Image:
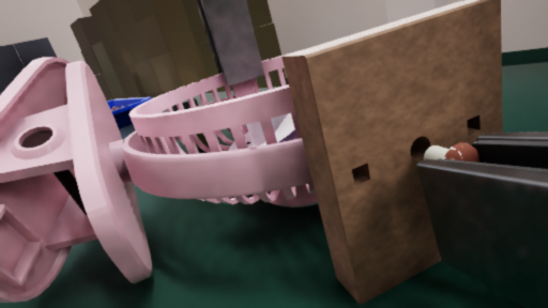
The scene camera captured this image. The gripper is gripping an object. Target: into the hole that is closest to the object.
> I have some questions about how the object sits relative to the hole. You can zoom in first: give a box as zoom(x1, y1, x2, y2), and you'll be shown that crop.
zoom(370, 90, 480, 200)
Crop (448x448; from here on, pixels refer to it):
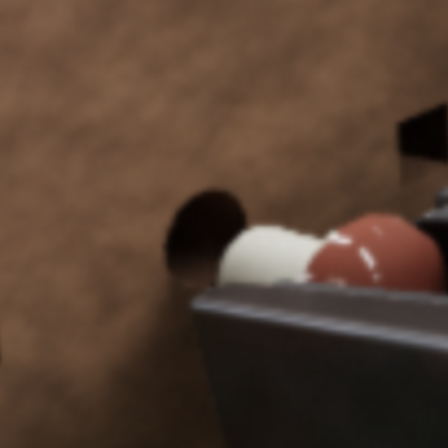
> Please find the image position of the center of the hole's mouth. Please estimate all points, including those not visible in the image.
(205, 239)
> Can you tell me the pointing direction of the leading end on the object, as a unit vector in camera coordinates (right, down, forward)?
[-0.35, -0.25, 0.90]
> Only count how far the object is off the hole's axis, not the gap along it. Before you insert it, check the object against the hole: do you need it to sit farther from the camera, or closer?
Closer
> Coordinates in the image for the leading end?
(255, 270)
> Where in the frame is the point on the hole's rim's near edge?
(168, 226)
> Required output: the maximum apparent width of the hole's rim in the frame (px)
104
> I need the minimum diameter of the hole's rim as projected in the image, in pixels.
76
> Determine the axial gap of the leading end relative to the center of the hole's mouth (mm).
4
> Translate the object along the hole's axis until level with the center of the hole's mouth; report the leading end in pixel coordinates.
(211, 255)
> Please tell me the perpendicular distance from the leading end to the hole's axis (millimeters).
2
